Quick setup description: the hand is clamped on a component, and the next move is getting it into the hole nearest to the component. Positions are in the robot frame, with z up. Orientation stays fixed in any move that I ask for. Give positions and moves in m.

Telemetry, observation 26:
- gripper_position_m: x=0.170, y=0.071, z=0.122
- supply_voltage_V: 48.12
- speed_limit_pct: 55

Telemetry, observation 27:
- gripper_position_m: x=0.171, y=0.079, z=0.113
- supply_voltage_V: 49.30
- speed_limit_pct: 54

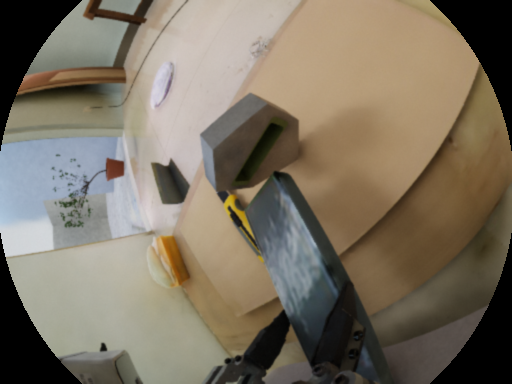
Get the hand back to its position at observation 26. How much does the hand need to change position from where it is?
x=-0.001, y=-0.008, z=0.009
